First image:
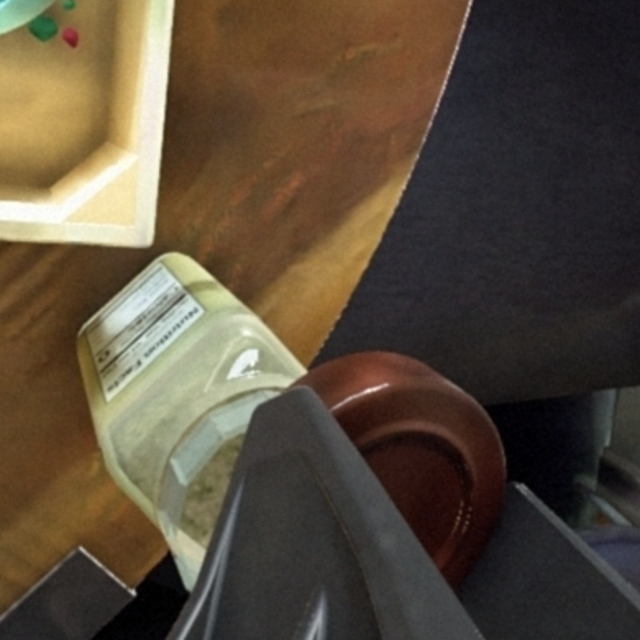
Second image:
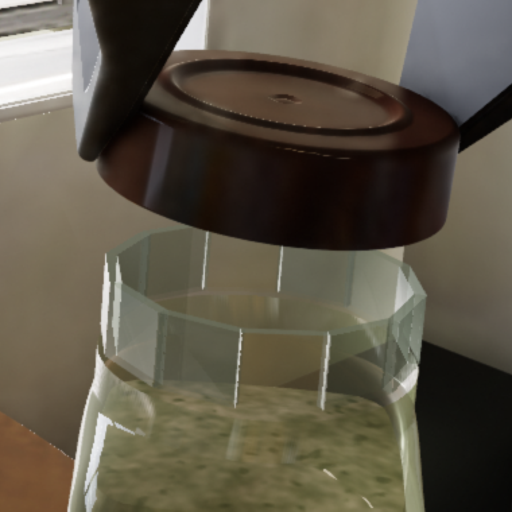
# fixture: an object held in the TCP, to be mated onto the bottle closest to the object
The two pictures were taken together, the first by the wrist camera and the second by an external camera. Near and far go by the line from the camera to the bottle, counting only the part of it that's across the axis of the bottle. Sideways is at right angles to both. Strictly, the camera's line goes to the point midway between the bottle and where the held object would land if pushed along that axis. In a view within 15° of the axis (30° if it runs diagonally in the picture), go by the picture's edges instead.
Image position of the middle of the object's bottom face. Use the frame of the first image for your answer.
(354, 478)
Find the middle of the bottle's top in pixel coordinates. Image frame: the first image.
(280, 515)
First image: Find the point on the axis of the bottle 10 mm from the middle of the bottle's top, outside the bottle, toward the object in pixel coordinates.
(300, 547)
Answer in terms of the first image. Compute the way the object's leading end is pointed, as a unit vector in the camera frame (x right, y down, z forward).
[-0.39, -0.24, 0.89]
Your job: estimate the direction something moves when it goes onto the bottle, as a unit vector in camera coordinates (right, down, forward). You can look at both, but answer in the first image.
[-0.35, -0.20, 0.92]
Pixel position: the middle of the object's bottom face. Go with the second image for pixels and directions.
(270, 187)
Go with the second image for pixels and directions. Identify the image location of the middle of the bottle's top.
(264, 274)
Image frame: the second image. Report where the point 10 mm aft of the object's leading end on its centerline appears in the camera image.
(282, 111)
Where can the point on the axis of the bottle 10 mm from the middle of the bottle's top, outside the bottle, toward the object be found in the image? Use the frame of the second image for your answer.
(271, 195)
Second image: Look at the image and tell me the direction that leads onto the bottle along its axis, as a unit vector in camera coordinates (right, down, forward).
[-0.08, 0.97, 0.21]
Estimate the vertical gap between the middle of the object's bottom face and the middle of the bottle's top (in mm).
6.6 mm
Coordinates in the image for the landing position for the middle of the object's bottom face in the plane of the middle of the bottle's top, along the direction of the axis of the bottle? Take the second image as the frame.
(265, 237)
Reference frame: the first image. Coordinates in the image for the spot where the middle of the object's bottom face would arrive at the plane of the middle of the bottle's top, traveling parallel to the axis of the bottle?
(338, 460)
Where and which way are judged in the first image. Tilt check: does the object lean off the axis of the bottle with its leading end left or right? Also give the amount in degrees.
0°
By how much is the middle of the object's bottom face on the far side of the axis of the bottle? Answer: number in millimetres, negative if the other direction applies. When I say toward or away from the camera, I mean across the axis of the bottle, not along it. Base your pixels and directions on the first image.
-1.2
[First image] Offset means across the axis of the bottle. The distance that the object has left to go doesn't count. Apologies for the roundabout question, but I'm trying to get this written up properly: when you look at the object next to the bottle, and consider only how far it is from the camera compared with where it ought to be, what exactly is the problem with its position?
It's too close to the camera
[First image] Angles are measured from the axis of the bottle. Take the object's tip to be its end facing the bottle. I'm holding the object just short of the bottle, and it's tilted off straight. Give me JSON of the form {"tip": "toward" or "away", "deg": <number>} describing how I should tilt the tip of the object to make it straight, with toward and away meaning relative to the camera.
{"tip": "away", "deg": 4}
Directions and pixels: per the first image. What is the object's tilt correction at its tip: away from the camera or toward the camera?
The tip needs 4° away from the camera.
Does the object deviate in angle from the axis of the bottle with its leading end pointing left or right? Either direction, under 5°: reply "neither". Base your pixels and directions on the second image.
neither
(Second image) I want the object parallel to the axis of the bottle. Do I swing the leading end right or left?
right
